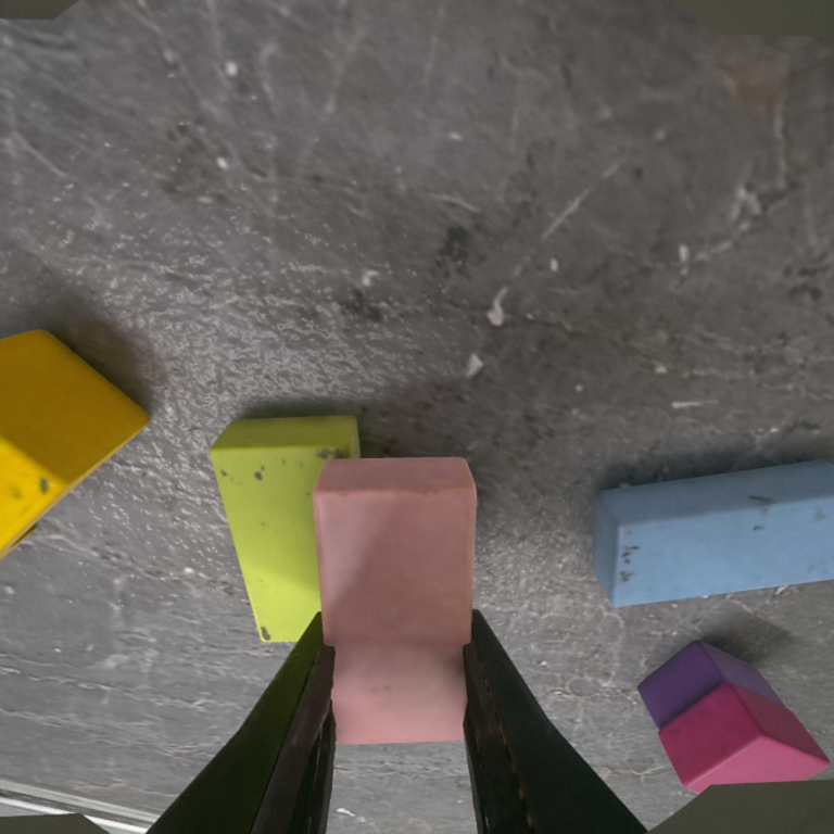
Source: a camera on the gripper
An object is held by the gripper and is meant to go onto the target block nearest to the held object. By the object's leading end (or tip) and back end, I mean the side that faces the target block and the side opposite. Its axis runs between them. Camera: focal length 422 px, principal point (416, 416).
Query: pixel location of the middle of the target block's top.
(298, 557)

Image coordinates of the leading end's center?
(398, 579)

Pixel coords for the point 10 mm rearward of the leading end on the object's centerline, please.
(397, 611)

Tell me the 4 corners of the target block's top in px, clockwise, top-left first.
(203, 449), (348, 443), (371, 640), (259, 646)

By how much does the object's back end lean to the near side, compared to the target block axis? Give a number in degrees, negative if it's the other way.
8

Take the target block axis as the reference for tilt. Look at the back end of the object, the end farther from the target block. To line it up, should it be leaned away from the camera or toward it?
Away

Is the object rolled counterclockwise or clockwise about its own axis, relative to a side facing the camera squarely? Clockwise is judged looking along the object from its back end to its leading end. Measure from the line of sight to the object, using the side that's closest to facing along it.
counterclockwise

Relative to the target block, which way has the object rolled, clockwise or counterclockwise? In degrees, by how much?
2 degrees clockwise

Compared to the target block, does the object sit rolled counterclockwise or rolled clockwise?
clockwise

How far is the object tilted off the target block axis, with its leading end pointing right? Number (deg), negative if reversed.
2

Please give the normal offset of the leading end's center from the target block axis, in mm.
23.9
